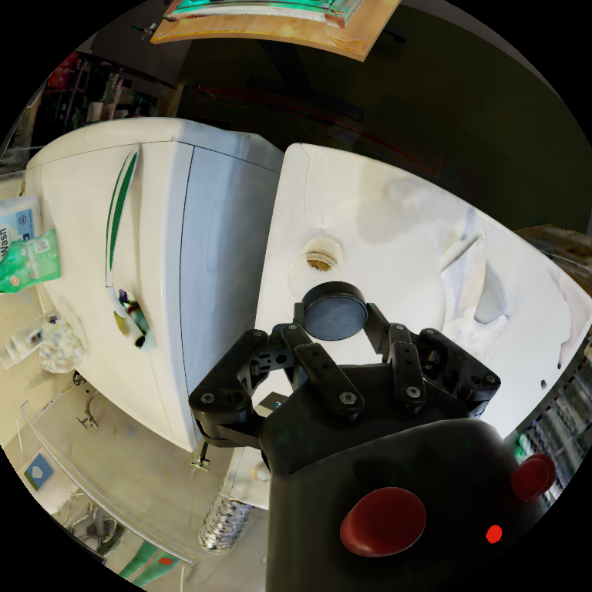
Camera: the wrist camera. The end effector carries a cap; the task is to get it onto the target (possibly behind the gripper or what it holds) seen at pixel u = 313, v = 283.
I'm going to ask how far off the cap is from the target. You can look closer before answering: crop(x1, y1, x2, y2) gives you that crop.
crop(270, 210, 430, 370)
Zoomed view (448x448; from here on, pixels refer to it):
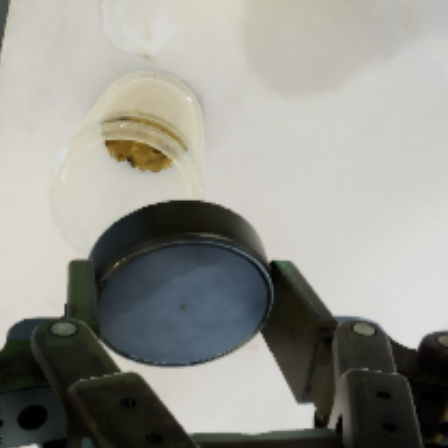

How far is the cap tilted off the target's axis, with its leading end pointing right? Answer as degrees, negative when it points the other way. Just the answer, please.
-14

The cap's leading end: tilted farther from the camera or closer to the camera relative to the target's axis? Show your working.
Leading end at [176, 272]
10 mm back along its center line: [181, 298]
If it were straight, that would be at [174, 288]
The difference has a component of 8.4 px farther from the camera
At about 3.38 px/mm, that's 8.4 / 3.38 = 2.5 mm
Its back end leans asin(2.5 / 10) = 14° that way, so its leading end points closer to the camera
Answer: closer

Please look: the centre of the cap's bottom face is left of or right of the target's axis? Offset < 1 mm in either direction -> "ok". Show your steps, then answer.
Leading end at [176, 272], target at [122, 206]
Gap along the axis ≈ 12.7 mm
Pushed straight on, it lands at [179, 253]
Its miss has a component of 66.5 px right
Scale that way ≈ 3.45 px/mm
Offset = 66.5 / 3.45 = 19.3 mm
Answer: right

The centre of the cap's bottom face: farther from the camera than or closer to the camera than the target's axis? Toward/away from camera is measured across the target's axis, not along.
farther

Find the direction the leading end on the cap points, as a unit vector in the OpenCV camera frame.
[0.01, -0.65, 0.76]
